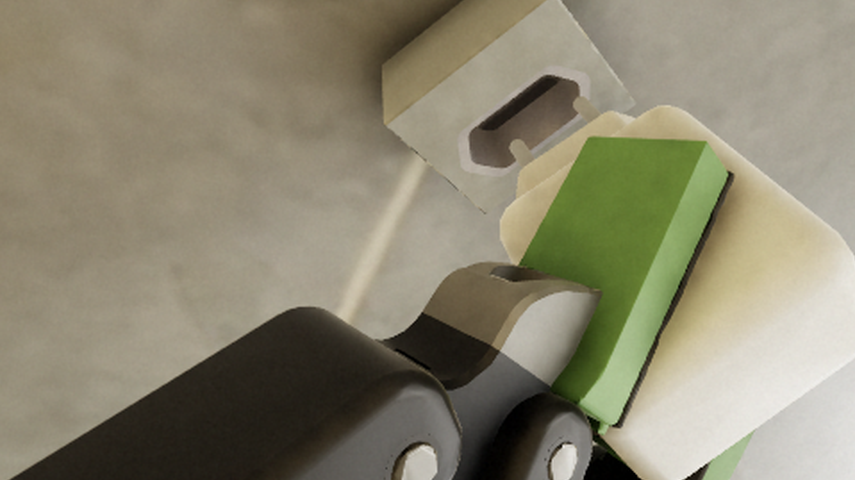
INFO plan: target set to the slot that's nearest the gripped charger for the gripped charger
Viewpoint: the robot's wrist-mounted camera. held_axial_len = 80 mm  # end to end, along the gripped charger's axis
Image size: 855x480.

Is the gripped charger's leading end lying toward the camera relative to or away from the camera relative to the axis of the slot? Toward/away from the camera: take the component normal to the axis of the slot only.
toward
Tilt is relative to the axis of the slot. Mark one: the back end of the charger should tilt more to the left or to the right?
left
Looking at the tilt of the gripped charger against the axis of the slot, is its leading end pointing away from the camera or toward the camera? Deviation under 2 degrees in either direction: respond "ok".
ok
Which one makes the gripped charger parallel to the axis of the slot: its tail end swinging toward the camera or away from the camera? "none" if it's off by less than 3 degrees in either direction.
none
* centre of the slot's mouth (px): (524, 123)
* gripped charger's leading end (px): (548, 124)
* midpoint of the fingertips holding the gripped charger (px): (699, 212)
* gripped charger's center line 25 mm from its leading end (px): (590, 177)
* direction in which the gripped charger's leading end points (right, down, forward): [-0.35, -0.45, 0.82]
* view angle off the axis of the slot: 33 degrees
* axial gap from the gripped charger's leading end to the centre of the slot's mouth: 0.0106 m
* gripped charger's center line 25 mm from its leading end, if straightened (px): (577, 185)
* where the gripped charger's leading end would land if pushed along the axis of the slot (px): (539, 103)
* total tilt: 7 degrees
